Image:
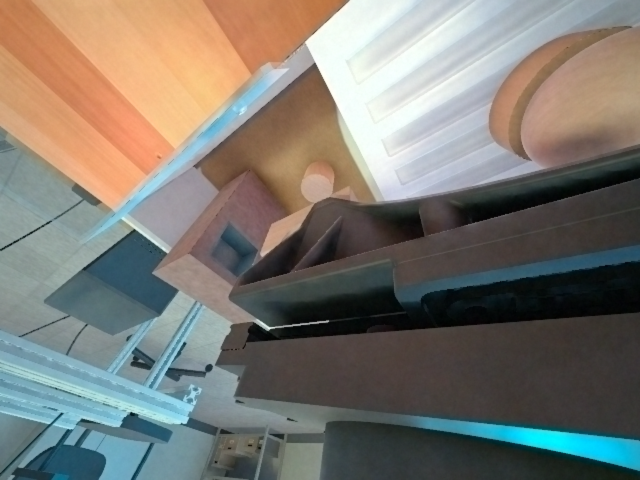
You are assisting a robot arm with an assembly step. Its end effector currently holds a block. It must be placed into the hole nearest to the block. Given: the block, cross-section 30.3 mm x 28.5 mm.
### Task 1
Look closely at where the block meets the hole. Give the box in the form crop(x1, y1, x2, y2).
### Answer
crop(190, 160, 360, 330)
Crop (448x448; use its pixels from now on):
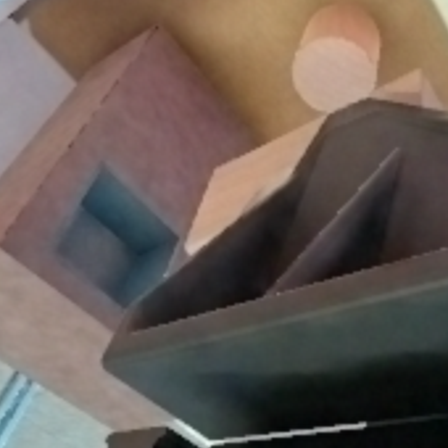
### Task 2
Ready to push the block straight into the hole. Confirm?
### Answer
No. Move the block 12.0 mm up in the image and 2.1 mm closer to the camera. Then slide it straight in.
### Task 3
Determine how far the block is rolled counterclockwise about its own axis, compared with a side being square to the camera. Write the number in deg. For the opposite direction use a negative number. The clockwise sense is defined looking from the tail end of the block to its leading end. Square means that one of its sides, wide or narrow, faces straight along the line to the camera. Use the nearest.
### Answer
34
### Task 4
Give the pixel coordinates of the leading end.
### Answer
(234, 242)
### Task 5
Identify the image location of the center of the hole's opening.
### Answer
(123, 243)
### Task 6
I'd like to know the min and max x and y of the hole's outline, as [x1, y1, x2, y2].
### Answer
[50, 165, 179, 324]
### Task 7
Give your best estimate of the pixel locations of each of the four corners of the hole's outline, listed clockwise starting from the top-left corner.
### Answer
(103, 165), (179, 237), (144, 324), (50, 250)
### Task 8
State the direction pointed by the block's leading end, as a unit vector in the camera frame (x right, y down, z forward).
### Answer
[-0.85, 0.35, 0.38]
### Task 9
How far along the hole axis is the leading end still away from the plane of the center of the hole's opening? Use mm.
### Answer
32.0 mm
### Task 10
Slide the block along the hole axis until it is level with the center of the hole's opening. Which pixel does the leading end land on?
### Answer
(146, 279)
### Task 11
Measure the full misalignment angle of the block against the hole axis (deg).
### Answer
0°
